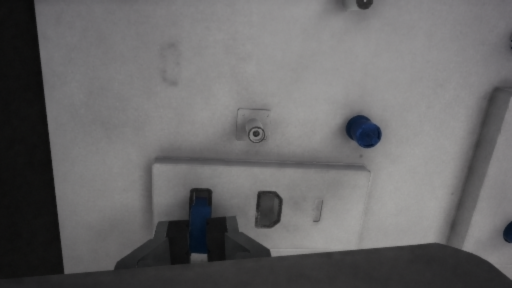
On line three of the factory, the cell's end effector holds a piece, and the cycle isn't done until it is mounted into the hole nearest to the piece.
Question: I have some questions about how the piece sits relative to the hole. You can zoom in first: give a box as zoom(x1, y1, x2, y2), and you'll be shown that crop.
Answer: zoom(150, 160, 250, 260)
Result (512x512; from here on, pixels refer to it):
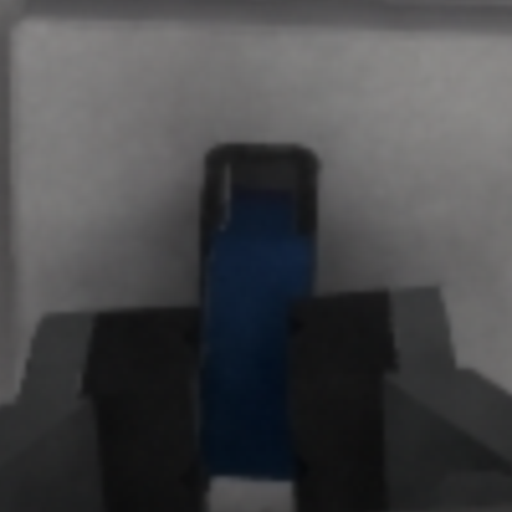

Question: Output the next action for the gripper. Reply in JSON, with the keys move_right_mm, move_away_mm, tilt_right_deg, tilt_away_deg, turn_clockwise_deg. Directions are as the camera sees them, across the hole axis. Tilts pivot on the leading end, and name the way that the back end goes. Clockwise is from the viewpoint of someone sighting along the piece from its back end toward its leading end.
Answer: {"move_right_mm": 0.5, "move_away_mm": -0.2, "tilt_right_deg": -2, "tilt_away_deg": -5, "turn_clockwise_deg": -5}

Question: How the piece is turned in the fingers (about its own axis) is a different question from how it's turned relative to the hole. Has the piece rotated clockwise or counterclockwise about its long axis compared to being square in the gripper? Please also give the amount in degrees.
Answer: clockwise, 9 deg

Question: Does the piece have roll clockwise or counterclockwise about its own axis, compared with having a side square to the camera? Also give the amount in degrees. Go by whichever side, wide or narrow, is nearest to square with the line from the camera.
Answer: clockwise, 5 deg

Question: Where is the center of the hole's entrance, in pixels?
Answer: (258, 248)

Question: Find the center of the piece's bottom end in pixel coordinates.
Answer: (252, 261)

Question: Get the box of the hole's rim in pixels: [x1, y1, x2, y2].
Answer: [219, 163, 297, 329]

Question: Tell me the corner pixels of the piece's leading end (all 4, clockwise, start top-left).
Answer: (228, 185), (294, 189), (274, 334), (212, 330)

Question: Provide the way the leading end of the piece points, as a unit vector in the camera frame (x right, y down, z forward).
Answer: [-0.13, -0.42, 0.90]

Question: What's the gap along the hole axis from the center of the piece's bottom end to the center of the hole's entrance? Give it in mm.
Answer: 2.4 mm

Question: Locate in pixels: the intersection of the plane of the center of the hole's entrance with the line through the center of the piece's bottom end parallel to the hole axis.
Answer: (253, 249)

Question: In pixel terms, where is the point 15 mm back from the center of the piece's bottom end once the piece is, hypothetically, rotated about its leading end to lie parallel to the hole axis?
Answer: (246, 341)

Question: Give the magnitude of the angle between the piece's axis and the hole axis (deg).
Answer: 6 deg
